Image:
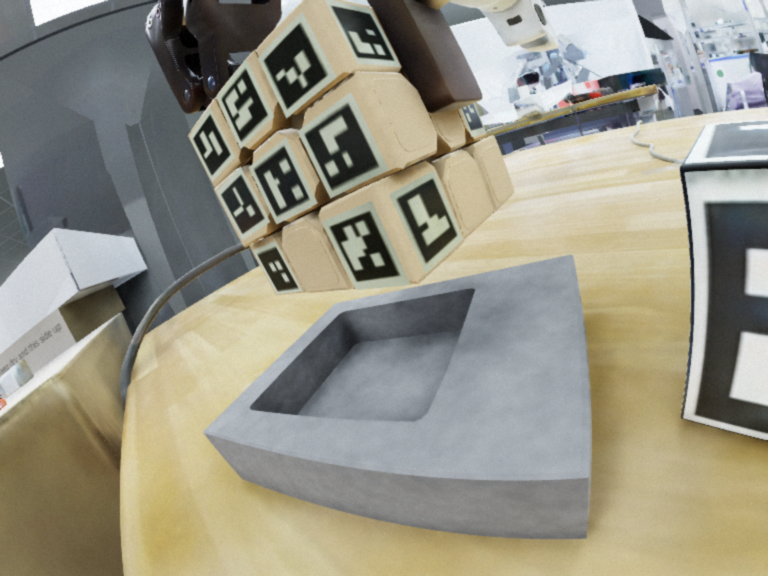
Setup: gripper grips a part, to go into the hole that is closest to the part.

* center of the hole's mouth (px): (367, 347)
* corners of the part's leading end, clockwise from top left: (273, 298), (387, 224), (522, 192), (420, 288)
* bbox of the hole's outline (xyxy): [245, 285, 481, 421]
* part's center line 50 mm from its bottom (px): (325, 81)
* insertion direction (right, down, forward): [0.38, 0.87, 0.30]
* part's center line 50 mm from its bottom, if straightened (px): (327, 80)
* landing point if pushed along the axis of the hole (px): (428, 321)
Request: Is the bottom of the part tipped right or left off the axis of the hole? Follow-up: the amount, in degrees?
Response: right, 1°
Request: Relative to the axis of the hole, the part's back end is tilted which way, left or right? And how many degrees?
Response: left, 1°
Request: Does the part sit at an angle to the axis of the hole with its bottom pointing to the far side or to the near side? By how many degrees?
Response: 0°
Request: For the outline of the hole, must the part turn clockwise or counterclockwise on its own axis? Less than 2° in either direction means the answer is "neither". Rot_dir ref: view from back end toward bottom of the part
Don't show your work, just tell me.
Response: counterclockwise
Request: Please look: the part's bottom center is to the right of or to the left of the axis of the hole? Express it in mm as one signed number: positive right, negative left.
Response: +20.4
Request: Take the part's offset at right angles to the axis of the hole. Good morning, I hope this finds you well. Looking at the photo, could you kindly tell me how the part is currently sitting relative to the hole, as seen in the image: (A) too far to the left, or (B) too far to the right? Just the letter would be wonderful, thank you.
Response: B
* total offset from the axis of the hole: 20.4 mm
